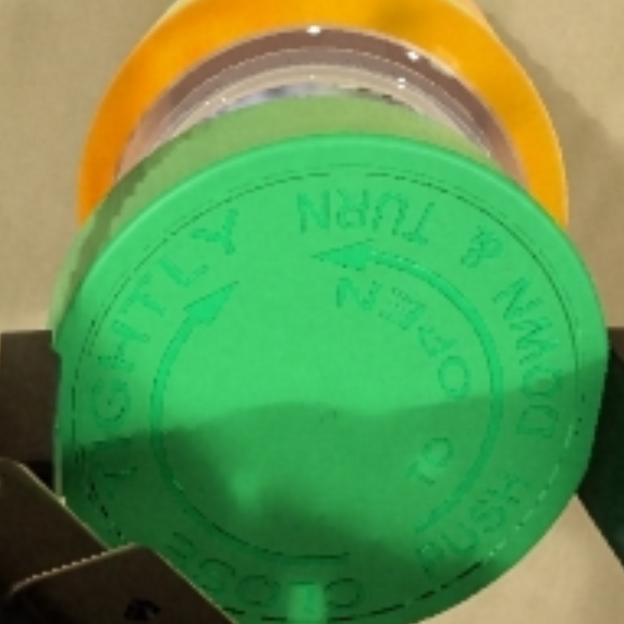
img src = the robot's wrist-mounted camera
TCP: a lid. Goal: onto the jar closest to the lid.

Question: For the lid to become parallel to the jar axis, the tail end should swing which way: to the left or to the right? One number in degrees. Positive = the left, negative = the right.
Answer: 11.4
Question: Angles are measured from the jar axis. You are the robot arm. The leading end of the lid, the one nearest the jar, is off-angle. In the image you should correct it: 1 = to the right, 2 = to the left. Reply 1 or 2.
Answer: 1
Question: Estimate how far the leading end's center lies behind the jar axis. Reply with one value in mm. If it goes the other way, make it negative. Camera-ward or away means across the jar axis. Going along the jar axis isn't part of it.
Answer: 0.1
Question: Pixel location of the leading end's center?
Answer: (303, 354)
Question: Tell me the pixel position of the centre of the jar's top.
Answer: (311, 283)
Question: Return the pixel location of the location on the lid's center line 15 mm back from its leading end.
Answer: (322, 401)
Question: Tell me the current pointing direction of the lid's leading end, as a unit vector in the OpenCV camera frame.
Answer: [-0.02, -0.42, 0.91]
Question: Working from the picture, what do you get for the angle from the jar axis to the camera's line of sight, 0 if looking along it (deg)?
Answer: 18.4°
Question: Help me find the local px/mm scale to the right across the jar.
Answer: 6.4
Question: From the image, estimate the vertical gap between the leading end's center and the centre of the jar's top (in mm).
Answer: 30.1 mm
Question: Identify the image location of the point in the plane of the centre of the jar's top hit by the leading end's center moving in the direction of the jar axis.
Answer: (310, 284)
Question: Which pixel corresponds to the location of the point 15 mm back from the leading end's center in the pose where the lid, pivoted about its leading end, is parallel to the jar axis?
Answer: (298, 398)
